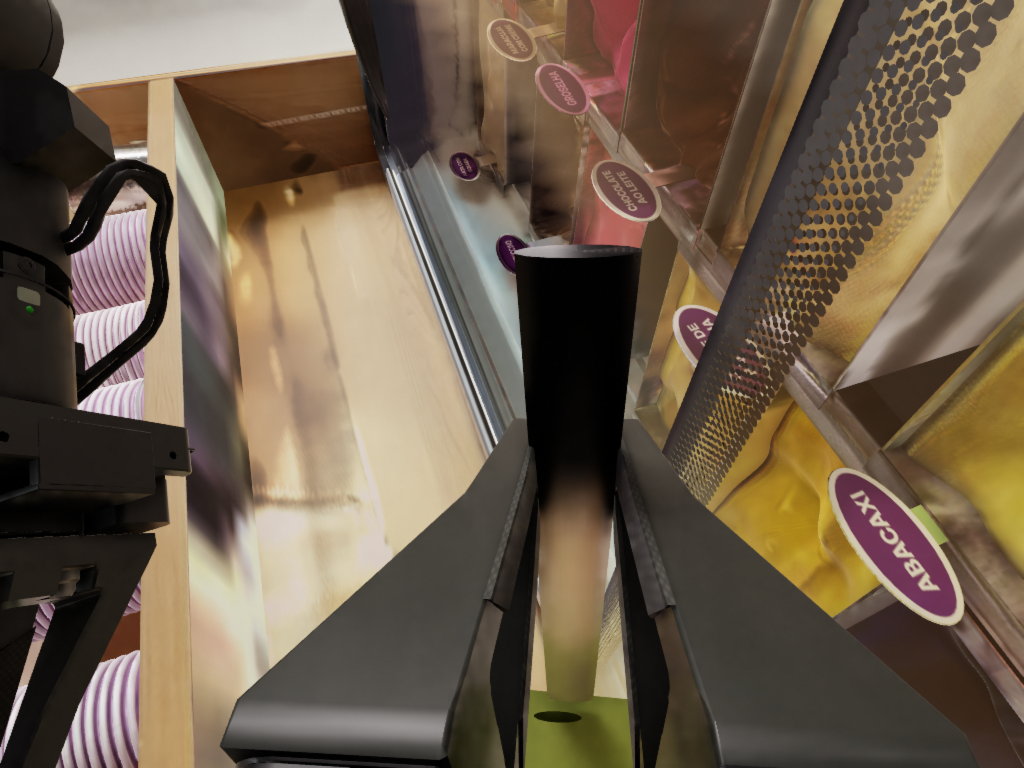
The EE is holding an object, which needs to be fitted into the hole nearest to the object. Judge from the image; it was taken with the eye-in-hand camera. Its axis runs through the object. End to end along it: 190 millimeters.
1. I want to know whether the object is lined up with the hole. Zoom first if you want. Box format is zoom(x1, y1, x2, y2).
zoom(510, 600, 660, 750)
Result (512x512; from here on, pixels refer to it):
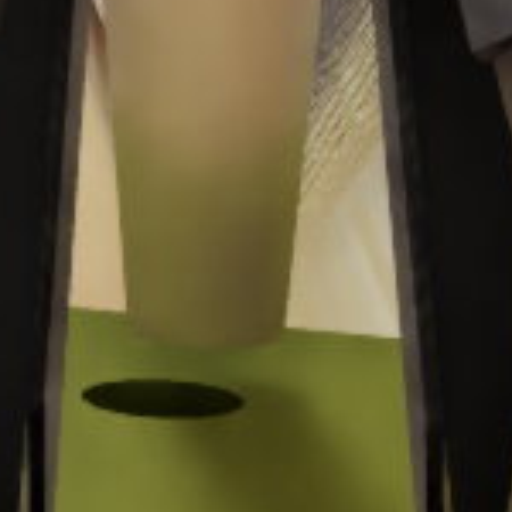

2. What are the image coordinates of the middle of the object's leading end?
[205, 332]

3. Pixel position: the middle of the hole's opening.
[162, 398]

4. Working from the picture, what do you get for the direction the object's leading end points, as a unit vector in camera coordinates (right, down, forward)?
[0.07, 0.68, 0.73]

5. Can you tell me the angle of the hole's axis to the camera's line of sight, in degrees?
19°

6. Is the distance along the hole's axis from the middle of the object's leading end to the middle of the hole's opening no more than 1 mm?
no

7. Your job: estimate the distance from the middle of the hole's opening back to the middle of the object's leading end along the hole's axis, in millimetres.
6.8 mm

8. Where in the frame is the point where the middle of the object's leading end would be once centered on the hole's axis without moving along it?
[161, 374]

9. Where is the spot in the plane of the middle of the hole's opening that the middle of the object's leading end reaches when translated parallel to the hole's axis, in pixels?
[205, 357]

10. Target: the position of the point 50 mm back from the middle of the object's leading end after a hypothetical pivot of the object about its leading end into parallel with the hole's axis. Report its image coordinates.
[206, 110]

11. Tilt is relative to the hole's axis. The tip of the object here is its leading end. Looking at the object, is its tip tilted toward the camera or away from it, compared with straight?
away

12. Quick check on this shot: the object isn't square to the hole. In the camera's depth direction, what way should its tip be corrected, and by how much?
Toward the camera, 5°

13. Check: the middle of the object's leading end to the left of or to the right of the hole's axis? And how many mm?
right, 4.6 mm

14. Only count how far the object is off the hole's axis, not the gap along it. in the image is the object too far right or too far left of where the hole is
too far right

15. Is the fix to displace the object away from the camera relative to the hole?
No

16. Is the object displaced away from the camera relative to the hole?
Yes
